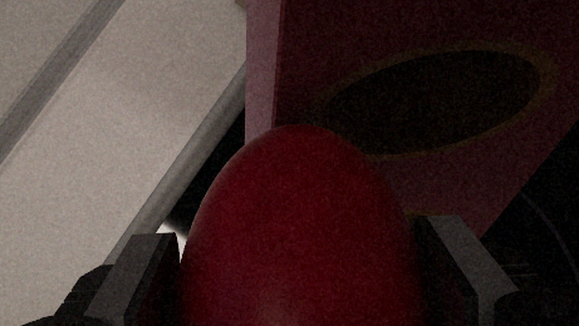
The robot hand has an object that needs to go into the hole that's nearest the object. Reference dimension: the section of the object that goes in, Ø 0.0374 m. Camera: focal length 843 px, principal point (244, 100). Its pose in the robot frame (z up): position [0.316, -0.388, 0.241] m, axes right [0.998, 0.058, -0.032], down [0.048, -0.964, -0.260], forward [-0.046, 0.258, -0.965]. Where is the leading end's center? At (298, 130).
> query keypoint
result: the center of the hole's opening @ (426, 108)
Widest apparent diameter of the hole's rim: 227 px
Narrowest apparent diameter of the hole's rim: 92 px
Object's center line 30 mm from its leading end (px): (300, 308)
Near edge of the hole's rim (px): (424, 56)
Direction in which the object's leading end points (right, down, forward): [0.02, -0.89, 0.46]
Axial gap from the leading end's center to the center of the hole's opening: 2.0 mm
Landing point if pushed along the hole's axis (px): (296, 119)
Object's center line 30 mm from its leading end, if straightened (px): (329, 306)
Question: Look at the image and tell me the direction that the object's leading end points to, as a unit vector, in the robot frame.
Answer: [-0.05, 0.98, -0.21]
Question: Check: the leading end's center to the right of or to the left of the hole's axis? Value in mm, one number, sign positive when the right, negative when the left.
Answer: -22.1
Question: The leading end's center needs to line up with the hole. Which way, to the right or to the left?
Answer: Right
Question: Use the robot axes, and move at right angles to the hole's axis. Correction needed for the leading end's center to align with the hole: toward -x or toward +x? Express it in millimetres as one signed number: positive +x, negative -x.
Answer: +22.5
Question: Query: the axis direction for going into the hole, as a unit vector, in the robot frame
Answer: [-0.20, 0.96, -0.20]
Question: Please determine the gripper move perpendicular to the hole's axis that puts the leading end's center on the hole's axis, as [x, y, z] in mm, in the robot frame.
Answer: [22.5, 3.9, -3.1]
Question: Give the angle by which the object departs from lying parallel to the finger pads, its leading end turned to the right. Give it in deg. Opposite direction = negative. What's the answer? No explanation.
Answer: +3
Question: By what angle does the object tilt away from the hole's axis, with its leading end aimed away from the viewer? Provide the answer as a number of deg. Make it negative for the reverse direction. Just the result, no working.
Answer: +2
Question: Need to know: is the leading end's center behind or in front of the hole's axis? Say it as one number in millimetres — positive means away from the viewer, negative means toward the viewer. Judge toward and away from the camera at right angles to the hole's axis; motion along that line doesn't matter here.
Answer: -6.6
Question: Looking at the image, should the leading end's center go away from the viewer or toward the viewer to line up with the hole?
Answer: Away
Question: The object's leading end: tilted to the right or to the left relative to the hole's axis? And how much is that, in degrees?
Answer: Right, 8 degrees
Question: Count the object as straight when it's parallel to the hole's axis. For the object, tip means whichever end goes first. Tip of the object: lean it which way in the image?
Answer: Left
